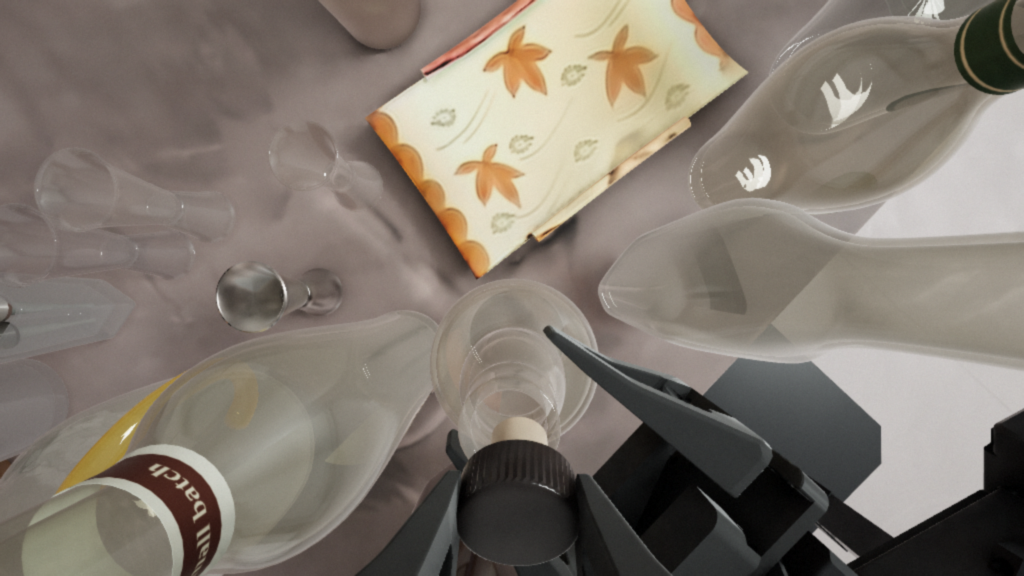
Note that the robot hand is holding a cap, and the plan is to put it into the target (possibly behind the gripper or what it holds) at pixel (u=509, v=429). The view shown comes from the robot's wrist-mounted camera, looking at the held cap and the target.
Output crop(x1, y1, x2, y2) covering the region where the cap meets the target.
crop(390, 336, 630, 576)
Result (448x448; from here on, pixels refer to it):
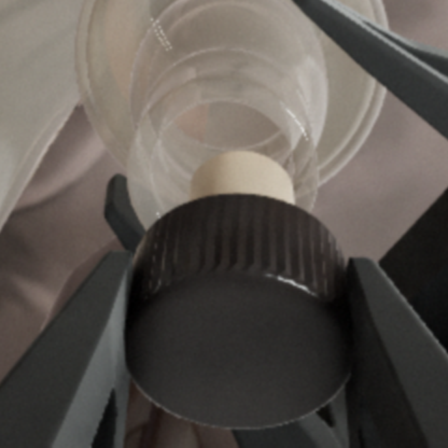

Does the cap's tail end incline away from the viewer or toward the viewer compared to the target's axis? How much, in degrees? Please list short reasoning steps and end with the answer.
Leading end at (241, 187)
20 mm back along its center line: (238, 304)
If it were straight, that would be at (240, 247)
The difference has a component of 64.0 px away from the viewer
At about 7.93 px/mm, that's 64.0 / 7.93 = 8.1 mm
Its tail end leans asin(8.1 / 20) = 24° that way, so its leading end points toward the viewer
Answer: 24° away

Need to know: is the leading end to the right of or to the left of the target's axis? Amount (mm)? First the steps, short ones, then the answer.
Leading end at (241, 187), target at (222, 174)
Gap along the axis ≈ 5.2 mm
Pushed straight in, it lands at (241, 174)
Its miss has a component of 19.1 px to the right
Scale that way ≈ 6.45 px/mm
Offset = 19.1 / 6.45 = 3.0 mm
Answer: 3.0 mm right

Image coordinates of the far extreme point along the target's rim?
(219, 248)

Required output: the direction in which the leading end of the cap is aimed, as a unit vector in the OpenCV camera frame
[0.03, -0.42, 0.91]

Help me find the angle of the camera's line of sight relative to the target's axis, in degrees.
20

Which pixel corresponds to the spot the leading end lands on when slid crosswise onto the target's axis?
(221, 187)
